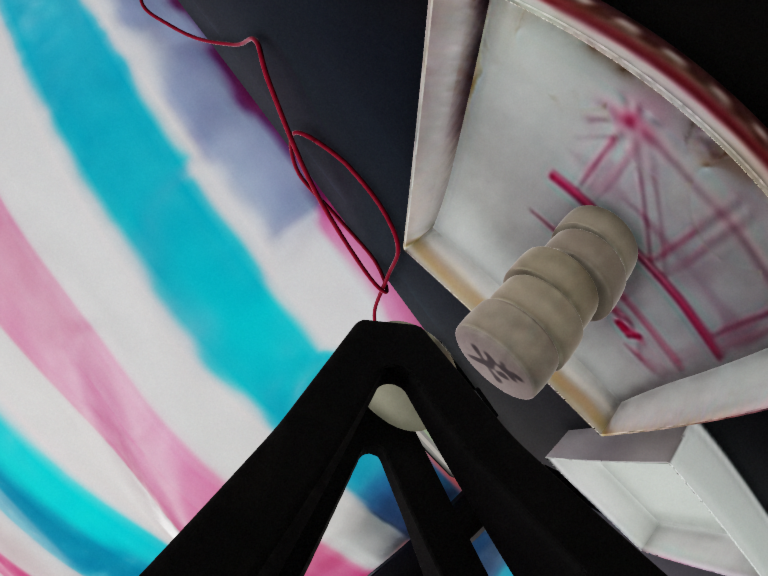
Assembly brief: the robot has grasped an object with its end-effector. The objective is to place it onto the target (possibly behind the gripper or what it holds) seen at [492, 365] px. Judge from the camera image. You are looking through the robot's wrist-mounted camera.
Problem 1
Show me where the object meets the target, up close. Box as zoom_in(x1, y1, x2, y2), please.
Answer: zoom_in(340, 200, 590, 450)
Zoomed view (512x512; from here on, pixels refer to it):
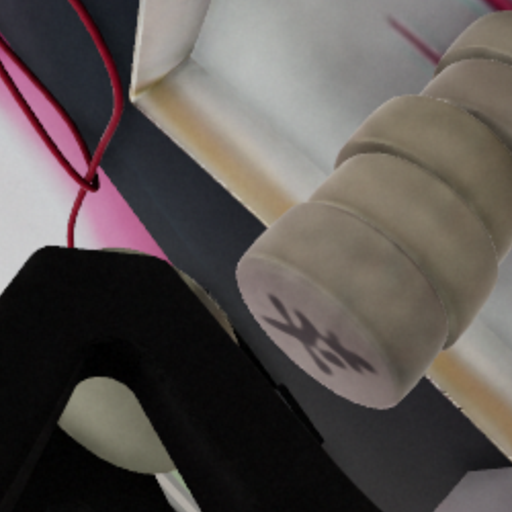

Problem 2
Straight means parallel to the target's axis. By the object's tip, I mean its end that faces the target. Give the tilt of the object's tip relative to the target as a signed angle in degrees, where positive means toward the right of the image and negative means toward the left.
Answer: -3°

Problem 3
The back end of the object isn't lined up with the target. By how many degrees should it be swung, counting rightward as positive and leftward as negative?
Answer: -3°

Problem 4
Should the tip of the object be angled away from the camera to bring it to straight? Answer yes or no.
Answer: no

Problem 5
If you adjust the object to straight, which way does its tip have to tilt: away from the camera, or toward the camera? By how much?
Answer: Toward the camera, 27 degrees

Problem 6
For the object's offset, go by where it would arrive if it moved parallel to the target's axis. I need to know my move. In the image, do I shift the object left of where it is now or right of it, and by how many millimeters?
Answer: Right of it, 14 mm

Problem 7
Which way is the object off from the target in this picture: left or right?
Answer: left

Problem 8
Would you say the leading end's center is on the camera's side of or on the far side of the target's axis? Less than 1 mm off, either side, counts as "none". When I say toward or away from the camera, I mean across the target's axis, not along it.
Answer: far side

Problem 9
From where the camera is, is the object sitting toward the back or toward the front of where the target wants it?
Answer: back

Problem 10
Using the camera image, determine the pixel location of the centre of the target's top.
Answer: x=313, y=338

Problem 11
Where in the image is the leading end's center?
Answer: x=151, y=338

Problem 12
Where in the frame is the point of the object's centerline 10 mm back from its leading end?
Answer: x=102, y=387

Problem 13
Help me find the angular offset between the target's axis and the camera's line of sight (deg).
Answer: 71°

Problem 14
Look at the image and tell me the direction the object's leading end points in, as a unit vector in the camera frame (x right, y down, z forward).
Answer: [0.60, -0.42, 0.68]

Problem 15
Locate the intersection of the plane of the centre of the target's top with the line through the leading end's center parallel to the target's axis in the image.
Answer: x=224, y=266
